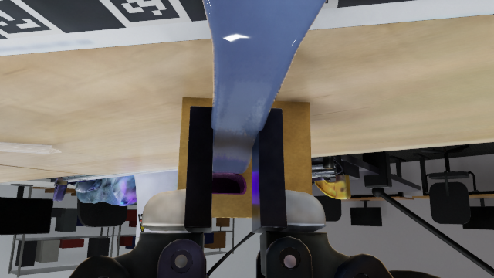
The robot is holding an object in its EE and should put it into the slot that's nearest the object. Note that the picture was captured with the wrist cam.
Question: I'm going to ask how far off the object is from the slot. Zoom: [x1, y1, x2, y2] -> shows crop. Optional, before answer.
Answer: [180, 110, 300, 230]
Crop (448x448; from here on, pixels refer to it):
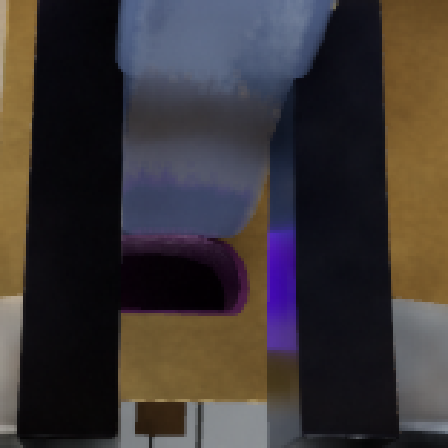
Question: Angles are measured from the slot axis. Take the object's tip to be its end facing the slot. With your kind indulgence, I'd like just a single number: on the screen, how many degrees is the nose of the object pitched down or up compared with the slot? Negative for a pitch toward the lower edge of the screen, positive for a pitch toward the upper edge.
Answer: -5°
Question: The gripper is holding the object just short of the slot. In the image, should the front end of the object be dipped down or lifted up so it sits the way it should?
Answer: up
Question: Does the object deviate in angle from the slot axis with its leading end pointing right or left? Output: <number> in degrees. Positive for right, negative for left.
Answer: -1
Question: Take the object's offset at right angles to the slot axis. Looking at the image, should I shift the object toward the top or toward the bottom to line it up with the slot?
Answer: Shift it toward the bottom of the image.
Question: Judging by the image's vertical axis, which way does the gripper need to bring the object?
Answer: Down
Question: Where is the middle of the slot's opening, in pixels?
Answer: (151, 269)
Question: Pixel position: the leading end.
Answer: (174, 226)
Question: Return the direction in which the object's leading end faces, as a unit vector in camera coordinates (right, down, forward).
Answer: [-0.10, 0.31, 0.95]
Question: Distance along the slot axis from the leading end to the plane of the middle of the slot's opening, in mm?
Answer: Unclear when looking along the axis: about 0 to 5 mm. A side view would help.
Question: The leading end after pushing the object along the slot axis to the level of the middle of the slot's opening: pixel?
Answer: (174, 227)
